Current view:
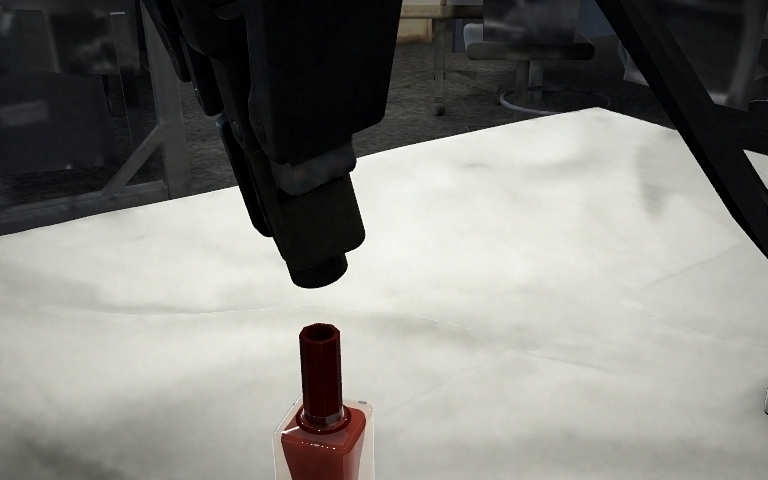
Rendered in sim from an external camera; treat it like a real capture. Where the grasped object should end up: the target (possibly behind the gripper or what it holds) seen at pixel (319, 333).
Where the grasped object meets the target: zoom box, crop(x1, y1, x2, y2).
crop(230, 230, 420, 420)
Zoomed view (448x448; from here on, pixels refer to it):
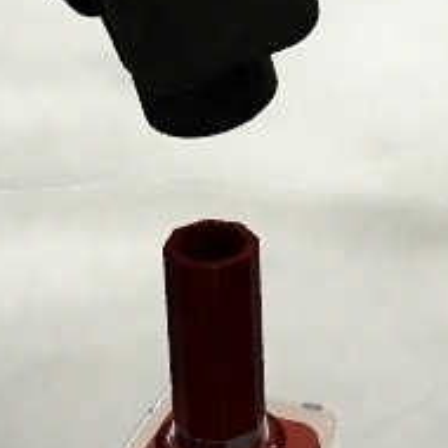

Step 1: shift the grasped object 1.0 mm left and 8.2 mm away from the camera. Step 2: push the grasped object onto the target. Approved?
Not yet. Tilt the grasped object's upper end 12 degrees right and 7 degrees away from the camera, pivoting on its bottom. Then make that move, and push it straight on.
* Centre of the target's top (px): (211, 243)
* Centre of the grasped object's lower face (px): (211, 97)
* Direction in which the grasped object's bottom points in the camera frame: [0.20, 0.82, 0.53]
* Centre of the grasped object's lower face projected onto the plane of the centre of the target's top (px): (220, 275)
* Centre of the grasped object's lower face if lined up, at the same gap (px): (202, 68)
